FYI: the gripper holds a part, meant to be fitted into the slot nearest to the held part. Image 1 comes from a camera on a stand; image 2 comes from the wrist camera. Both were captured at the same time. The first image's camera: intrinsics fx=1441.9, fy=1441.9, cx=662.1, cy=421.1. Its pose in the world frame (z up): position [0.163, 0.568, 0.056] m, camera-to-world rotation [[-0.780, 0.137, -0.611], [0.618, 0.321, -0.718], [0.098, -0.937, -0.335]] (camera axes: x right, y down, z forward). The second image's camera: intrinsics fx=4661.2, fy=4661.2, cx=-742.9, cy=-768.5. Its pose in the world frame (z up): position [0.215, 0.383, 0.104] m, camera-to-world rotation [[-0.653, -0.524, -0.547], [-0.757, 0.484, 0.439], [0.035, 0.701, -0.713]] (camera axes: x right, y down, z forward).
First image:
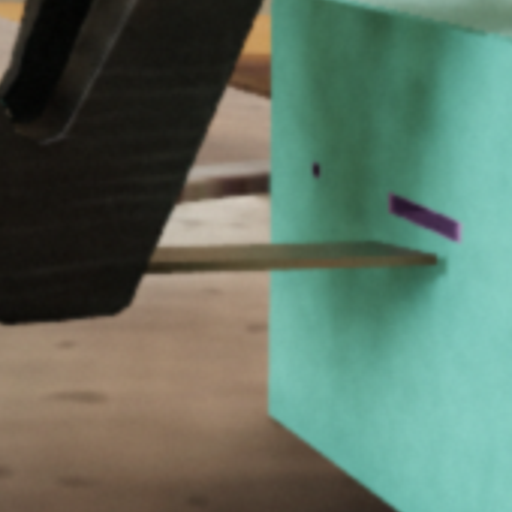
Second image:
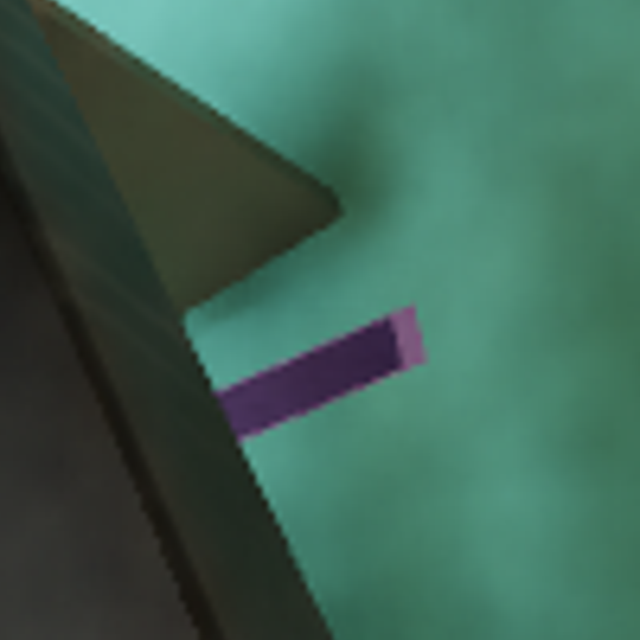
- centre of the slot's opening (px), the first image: (423, 217)
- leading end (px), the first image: (406, 252)
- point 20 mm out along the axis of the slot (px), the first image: (229, 228)
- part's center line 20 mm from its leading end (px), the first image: (212, 258)
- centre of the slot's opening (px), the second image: (225, 417)
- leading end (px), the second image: (190, 296)
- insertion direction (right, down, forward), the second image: [0.65, 0.52, 0.55]
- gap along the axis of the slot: 1.6 mm
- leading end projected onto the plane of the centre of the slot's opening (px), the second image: (216, 315)
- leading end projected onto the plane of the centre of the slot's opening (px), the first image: (420, 251)
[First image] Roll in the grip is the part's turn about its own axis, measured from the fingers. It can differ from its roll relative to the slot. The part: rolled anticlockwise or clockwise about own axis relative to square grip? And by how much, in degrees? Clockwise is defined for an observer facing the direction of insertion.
anticlockwise, 9 deg
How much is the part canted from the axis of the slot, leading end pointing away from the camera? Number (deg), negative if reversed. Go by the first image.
1
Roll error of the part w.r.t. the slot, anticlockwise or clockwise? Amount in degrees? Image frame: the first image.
anticlockwise, 7 deg
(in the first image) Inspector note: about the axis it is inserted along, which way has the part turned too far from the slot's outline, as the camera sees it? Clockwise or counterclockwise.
counterclockwise
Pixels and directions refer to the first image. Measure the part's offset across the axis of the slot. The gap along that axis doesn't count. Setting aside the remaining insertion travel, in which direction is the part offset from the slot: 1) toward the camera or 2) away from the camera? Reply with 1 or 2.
2
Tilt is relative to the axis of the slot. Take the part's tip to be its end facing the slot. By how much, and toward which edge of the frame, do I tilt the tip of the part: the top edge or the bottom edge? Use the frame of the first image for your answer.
2° toward the top edge
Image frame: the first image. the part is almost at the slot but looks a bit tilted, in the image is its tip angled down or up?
its tip is angled down.
